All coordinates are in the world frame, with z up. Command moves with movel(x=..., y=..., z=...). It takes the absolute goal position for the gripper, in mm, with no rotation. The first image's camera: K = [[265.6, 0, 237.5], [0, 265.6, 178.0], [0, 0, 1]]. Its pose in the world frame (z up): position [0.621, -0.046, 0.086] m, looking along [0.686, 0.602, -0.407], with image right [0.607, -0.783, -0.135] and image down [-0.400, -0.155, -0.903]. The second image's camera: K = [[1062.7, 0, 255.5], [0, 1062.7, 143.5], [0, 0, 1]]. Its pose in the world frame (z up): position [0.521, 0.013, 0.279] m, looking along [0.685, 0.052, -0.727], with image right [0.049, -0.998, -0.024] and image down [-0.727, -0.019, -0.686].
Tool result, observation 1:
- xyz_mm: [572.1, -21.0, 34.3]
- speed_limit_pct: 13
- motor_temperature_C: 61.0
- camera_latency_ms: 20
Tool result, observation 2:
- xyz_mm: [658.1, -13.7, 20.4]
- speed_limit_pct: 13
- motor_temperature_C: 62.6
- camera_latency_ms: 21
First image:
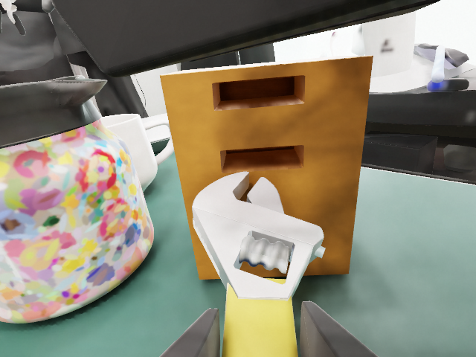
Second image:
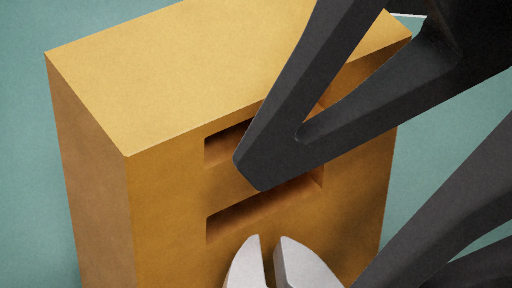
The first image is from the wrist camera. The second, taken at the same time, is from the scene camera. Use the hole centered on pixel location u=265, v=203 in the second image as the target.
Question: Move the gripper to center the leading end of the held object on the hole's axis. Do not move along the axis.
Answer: movel(x=664.1, y=-22.0, z=27.7)

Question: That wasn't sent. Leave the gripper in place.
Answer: movel(x=658.1, y=-13.7, z=20.4)
